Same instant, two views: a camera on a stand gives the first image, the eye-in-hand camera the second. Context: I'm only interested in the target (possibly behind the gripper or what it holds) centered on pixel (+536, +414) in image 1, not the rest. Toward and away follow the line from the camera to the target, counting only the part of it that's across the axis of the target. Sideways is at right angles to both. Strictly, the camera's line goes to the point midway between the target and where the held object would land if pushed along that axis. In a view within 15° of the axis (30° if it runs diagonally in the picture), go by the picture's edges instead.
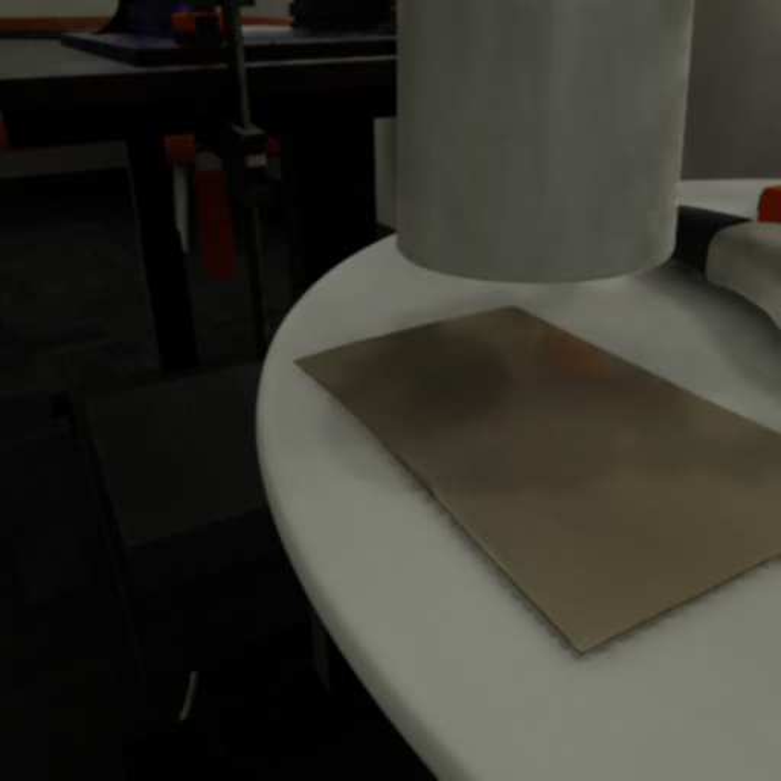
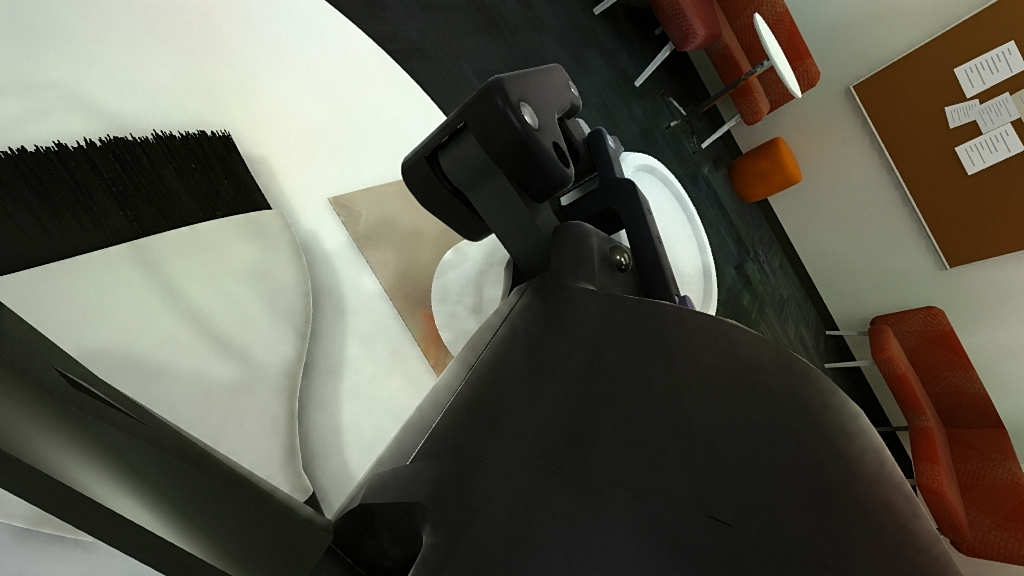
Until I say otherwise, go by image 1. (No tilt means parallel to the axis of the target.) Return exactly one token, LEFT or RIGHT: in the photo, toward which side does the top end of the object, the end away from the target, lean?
LEFT

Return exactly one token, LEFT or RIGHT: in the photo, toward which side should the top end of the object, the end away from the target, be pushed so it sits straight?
RIGHT

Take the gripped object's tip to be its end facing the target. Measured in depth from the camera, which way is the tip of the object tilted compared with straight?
Toward the camera

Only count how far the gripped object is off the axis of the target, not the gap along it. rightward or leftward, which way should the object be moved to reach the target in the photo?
rightward

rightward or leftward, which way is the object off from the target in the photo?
leftward

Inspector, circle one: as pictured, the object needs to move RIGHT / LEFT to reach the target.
Right

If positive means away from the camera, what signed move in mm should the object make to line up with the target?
-37 mm

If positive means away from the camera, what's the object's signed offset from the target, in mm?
+37 mm

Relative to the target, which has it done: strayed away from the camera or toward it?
away
